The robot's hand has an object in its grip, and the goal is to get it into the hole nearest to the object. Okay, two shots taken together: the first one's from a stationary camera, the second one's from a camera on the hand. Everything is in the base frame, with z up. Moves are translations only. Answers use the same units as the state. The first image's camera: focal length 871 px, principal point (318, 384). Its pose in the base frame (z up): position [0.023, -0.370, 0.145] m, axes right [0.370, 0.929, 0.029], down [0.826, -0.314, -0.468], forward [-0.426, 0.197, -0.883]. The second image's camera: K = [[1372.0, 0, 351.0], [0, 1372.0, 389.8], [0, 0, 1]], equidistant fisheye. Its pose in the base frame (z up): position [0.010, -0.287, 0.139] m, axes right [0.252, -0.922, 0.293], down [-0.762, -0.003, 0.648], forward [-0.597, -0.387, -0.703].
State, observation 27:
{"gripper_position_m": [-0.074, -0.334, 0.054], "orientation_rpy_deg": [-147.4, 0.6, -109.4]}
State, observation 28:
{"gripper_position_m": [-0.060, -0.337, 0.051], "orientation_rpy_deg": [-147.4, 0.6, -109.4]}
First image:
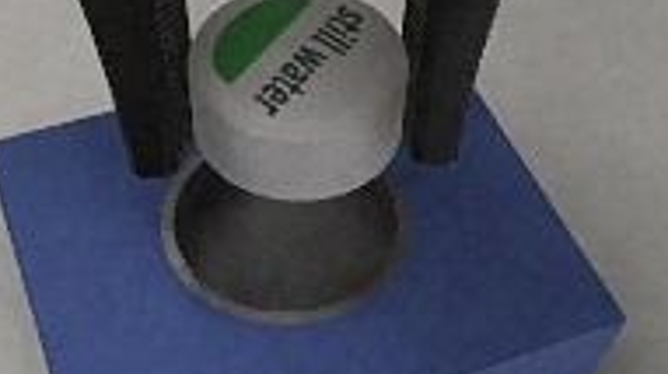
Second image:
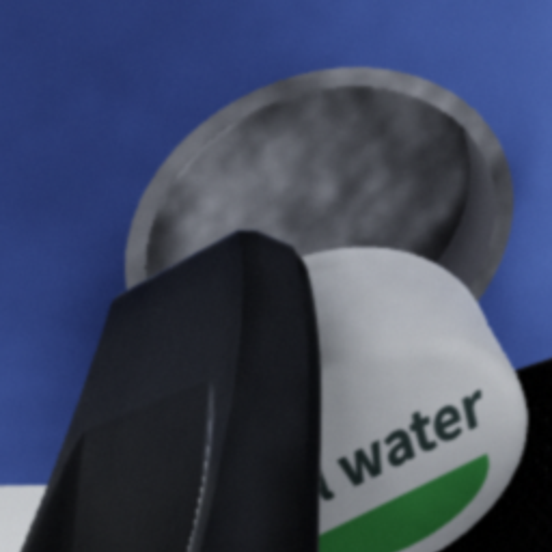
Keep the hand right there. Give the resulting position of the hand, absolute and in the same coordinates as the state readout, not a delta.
[-0.060, -0.337, 0.051]
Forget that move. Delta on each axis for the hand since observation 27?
[0.014, -0.003, -0.003]
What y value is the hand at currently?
-0.337 m
